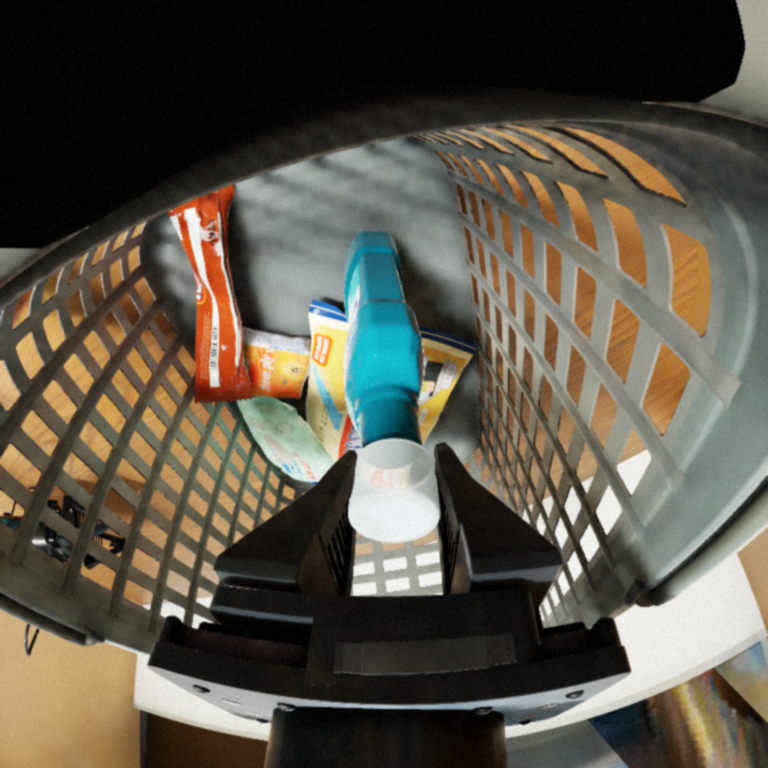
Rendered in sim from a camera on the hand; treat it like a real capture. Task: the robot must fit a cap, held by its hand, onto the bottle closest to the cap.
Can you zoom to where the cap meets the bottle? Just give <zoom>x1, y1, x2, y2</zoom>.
<zoom>330, 410, 480, 560</zoom>
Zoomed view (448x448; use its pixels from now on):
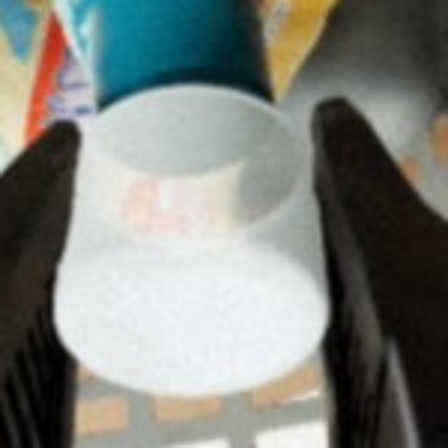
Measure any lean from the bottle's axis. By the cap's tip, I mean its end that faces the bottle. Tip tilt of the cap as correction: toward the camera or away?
As correction, the tip should be tilted 7.3° toward the camera.
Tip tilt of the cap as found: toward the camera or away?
As found, the tip is tilted 7.3° away from the camera.
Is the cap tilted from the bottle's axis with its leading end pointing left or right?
Right
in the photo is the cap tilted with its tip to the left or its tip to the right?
right
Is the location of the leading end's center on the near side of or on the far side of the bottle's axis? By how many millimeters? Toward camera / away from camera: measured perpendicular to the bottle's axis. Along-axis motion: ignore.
0.0 mm
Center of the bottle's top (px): [186, 130]
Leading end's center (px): [191, 168]
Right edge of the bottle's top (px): [278, 119]
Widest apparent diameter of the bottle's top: 183 px
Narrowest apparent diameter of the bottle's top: 109 px
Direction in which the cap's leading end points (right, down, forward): [0.02, -0.59, 0.81]
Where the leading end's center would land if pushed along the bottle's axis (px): [187, 130]
